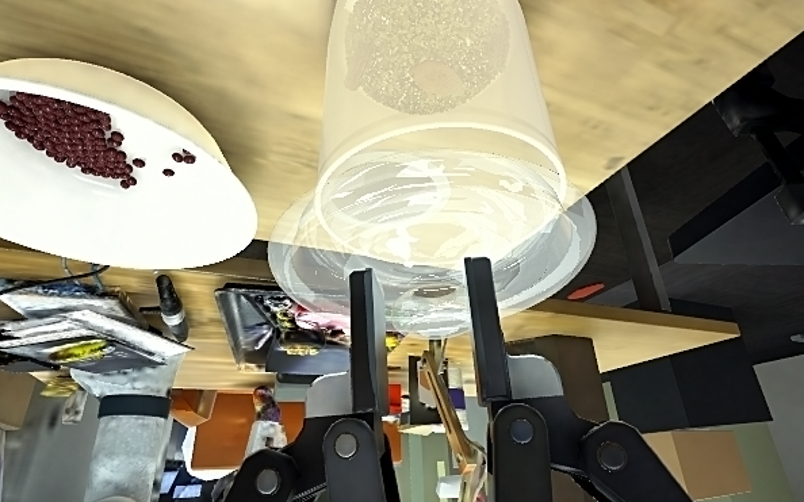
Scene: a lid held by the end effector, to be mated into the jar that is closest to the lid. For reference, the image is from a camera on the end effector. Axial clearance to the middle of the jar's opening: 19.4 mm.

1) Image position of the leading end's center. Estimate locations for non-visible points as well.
(428, 235)
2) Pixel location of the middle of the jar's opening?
(439, 211)
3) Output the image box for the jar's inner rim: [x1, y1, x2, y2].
[320, 128, 560, 263]
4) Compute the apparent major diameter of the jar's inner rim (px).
242
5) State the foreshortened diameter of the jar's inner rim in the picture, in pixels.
133
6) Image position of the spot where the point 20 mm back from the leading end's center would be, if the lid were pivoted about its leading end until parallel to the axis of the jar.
(432, 296)
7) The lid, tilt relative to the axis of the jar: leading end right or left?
left
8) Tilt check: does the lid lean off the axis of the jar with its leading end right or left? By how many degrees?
2 degrees left
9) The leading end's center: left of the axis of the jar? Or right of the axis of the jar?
left
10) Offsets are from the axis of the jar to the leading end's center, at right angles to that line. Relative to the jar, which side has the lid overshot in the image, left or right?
Left
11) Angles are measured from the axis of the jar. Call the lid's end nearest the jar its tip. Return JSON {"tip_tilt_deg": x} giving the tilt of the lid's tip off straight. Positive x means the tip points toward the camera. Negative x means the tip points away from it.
{"tip_tilt_deg": -4}
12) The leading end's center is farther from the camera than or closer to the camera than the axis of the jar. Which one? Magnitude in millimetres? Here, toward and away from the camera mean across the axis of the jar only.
18 mm closer
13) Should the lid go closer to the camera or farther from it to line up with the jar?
Farther
